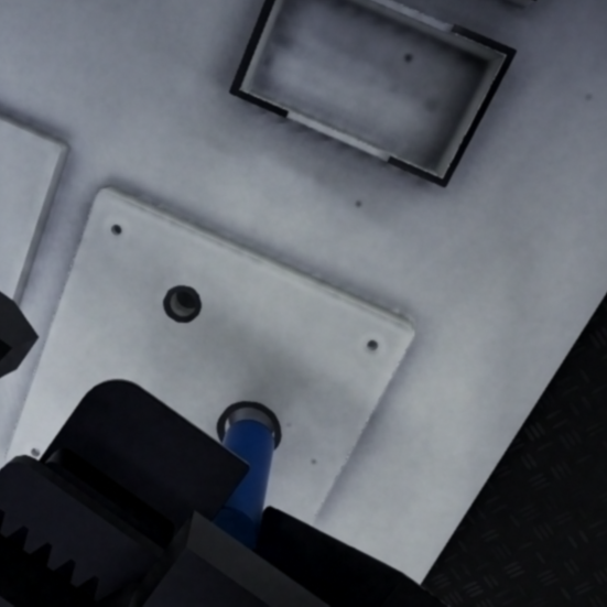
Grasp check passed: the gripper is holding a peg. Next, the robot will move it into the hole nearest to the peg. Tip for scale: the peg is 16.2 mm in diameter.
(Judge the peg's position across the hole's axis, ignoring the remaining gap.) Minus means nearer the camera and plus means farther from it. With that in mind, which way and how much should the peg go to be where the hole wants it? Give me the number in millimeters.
+3 mm
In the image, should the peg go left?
Yes
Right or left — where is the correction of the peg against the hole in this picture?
Left
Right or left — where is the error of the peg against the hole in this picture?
Right
